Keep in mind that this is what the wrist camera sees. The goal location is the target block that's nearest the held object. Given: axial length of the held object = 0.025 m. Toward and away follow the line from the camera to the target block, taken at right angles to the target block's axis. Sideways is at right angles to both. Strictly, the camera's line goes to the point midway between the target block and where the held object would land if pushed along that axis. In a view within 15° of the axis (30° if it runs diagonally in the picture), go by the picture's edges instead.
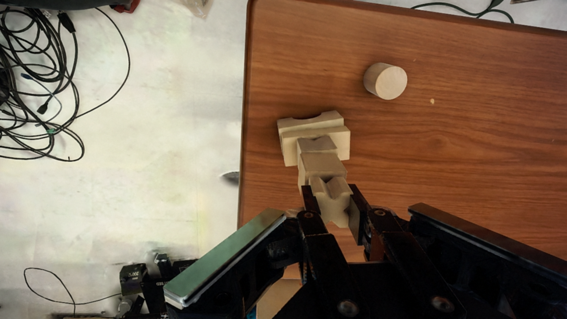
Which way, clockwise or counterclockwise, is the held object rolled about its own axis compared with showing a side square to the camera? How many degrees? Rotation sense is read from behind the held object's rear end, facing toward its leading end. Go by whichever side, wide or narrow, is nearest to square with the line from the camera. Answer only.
Clockwise, 23°
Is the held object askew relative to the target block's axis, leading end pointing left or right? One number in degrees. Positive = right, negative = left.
0
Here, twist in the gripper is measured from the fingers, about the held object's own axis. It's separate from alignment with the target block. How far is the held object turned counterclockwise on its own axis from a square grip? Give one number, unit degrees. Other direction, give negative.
-2
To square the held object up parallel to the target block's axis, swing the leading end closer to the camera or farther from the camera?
Closer
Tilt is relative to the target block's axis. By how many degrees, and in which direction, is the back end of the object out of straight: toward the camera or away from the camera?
9°, toward the camera
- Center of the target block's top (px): (324, 189)
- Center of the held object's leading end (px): (325, 192)
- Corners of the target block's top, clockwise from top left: (305, 171), (347, 171), (342, 205), (302, 206)
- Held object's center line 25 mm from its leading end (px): (332, 210)
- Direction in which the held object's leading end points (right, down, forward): [-0.01, -0.30, 0.95]
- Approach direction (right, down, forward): [-0.08, -0.43, 0.90]
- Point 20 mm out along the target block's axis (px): (331, 206)
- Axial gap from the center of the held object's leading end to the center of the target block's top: 0.42 cm
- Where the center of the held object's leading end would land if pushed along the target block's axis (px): (323, 189)
